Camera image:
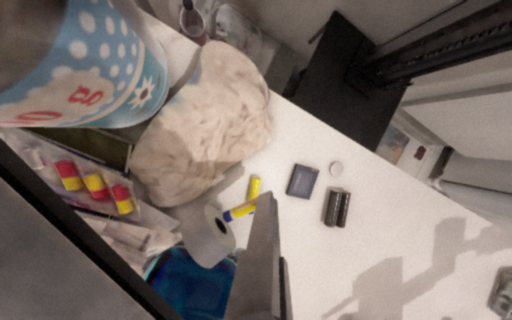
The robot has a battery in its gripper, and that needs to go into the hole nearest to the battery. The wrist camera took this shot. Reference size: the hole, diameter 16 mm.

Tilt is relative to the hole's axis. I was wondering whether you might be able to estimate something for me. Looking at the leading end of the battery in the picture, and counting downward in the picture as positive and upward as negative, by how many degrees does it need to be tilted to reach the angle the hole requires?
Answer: +13°
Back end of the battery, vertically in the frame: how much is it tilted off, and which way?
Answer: 13°, down
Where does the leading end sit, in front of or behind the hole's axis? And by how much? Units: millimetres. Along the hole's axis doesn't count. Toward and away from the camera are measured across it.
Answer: Hard to tell from this view: somewhere between 12 mm in front and 0 mm. A closer look or another angle would help.
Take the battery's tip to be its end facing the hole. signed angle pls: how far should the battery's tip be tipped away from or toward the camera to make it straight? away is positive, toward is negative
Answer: -10°
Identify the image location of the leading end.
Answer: (224,218)
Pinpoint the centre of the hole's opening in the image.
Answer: (220,225)
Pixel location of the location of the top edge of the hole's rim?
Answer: (216,218)
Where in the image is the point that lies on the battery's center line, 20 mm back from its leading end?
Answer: (243,209)
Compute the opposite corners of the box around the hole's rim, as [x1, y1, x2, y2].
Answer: [215, 218, 226, 233]
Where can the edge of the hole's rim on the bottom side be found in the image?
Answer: (225,233)
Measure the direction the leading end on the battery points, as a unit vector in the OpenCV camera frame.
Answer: [-0.89, 0.44, 0.13]
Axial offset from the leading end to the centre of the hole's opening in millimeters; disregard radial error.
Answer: 7 mm
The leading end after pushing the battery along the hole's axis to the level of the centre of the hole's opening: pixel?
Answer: (218,222)
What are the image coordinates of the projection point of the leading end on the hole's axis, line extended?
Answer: (226,221)
